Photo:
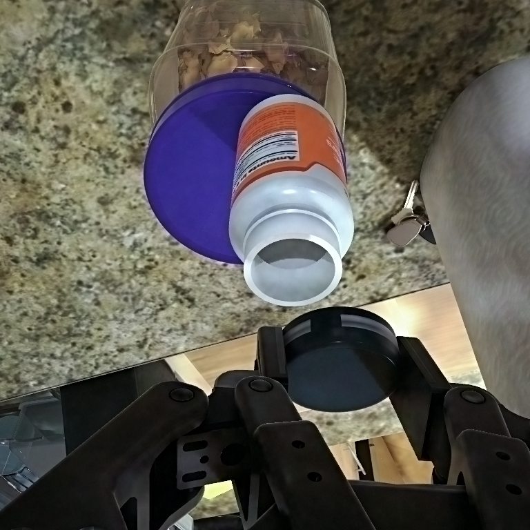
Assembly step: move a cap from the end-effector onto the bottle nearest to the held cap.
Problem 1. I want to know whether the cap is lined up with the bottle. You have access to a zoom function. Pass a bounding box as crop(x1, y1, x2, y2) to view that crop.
crop(200, 180, 490, 470)
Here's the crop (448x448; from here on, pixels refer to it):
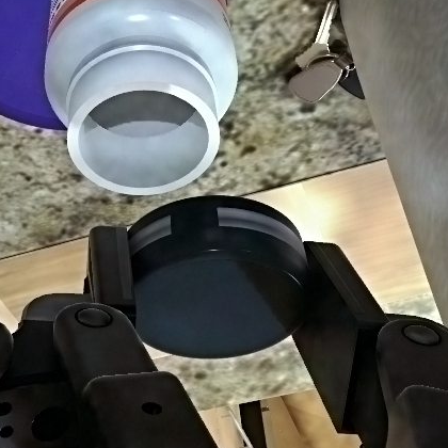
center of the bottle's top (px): (143, 141)
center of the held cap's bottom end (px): (209, 255)
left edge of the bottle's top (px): (67, 147)
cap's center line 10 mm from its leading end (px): (213, 294)
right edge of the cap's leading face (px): (302, 250)
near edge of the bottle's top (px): (136, 80)
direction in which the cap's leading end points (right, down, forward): [0.02, -0.69, 0.72]
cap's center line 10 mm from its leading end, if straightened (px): (213, 293)
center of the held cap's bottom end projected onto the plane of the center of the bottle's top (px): (198, 155)
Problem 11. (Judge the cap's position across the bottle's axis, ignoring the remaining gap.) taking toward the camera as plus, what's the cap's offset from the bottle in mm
-5.6 mm
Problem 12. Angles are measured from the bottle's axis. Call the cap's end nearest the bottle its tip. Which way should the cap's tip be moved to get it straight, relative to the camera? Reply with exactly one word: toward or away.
away
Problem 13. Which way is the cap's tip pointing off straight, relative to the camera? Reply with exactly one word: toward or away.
toward
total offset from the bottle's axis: 14.0 mm
